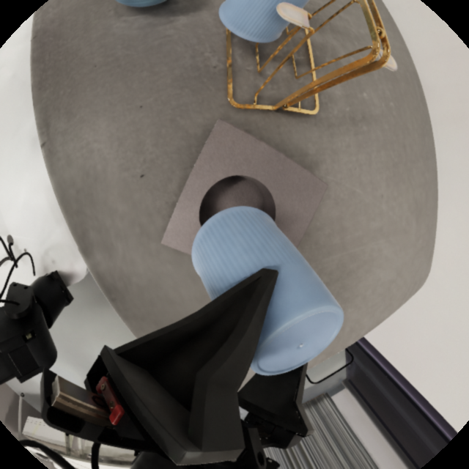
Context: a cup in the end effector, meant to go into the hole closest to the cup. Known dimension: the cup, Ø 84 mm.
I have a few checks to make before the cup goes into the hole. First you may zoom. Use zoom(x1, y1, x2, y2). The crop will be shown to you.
zoom(130, 100, 400, 370)
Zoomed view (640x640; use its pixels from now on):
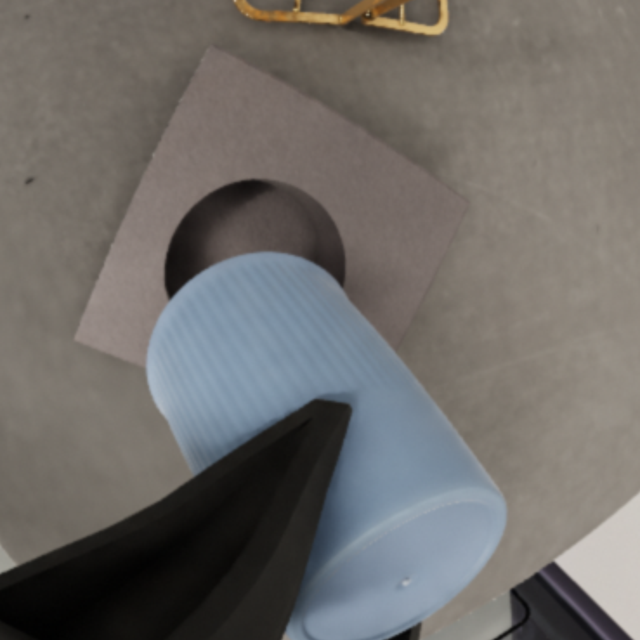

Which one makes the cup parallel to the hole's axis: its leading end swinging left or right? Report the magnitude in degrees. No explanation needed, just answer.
right, 4 degrees

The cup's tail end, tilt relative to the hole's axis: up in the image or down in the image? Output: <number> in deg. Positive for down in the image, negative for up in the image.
7

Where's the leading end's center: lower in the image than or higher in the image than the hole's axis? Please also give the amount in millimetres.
lower, 24 mm

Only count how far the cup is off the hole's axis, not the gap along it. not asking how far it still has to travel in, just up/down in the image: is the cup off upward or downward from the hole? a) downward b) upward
a

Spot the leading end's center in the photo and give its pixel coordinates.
[256, 357]

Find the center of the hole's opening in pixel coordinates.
[259, 273]

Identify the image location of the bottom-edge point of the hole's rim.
[258, 361]

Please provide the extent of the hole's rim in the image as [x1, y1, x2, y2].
[164, 179, 345, 361]

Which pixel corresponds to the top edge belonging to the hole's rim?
[259, 178]

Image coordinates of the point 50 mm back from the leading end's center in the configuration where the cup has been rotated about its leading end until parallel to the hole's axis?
[297, 418]

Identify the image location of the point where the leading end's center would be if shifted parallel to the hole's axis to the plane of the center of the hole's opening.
[235, 326]
